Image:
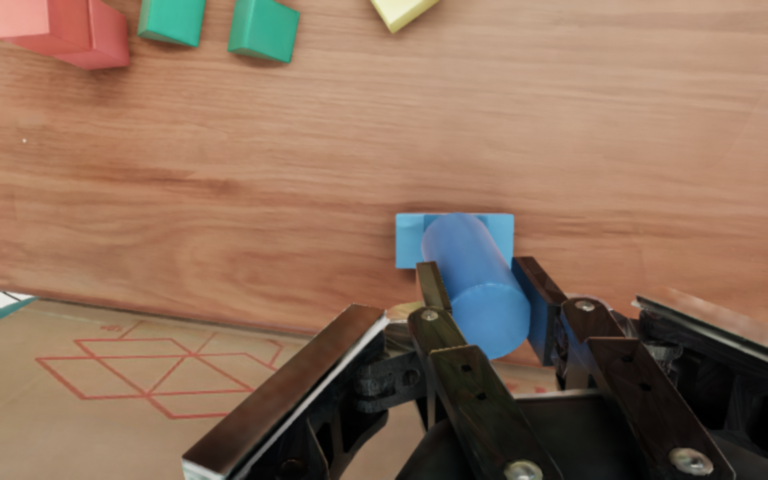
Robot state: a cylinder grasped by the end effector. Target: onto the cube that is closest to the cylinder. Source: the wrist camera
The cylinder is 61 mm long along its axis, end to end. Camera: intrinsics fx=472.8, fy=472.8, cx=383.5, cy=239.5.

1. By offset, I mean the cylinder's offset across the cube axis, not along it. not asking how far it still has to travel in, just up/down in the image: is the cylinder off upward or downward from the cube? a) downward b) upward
b
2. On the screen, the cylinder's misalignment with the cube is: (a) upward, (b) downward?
(a) upward
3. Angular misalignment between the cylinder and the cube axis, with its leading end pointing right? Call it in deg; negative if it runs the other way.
-8.1
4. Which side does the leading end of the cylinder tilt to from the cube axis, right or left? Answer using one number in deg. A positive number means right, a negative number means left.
-8.1
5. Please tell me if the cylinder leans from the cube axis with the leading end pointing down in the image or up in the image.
up
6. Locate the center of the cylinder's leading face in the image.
[455, 243]
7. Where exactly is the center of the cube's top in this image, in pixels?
[455, 248]
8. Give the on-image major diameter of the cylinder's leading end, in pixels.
69 px
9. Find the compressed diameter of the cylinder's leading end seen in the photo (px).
61 px
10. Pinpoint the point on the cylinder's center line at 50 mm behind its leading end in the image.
[479, 305]
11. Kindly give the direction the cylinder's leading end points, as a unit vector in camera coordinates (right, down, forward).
[-0.03, -0.41, 0.91]
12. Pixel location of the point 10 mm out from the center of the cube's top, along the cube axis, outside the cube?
[455, 250]
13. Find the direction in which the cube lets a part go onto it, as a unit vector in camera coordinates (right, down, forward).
[0.12, -0.07, 0.99]
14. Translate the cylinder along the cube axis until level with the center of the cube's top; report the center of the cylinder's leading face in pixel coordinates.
[454, 242]
